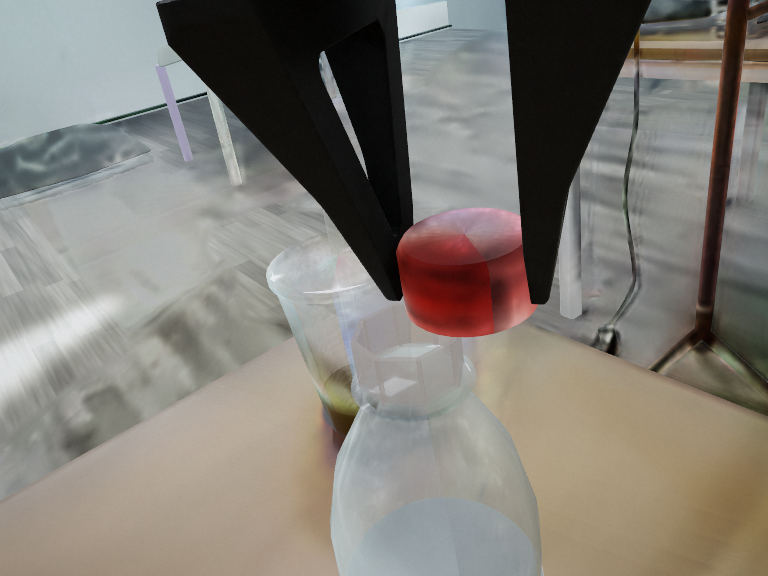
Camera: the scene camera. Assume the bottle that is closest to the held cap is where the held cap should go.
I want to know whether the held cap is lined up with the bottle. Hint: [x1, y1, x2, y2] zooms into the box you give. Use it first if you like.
[250, 90, 650, 490]
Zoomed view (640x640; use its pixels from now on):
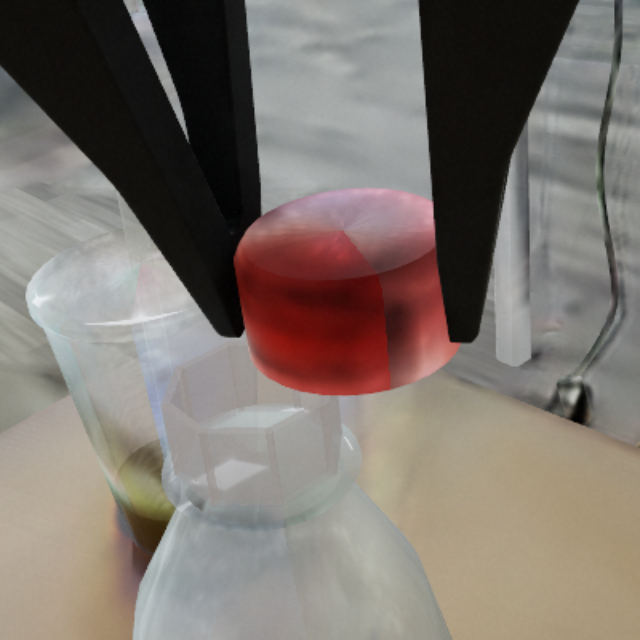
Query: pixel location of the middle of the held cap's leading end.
(353, 333)
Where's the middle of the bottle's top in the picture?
(249, 383)
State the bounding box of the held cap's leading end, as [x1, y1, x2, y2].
[249, 281, 464, 395]
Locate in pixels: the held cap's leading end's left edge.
(245, 348)
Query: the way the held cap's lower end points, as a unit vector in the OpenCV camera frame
[0.17, 0.86, 0.48]
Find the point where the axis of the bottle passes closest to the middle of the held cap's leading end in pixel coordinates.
(244, 353)
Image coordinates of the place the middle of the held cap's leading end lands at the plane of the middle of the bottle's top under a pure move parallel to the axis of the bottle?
(356, 363)
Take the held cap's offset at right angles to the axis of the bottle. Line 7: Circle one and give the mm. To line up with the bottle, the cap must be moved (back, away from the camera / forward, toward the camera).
Forward, toward the camera, 2 mm
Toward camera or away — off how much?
2 mm away from the camera.
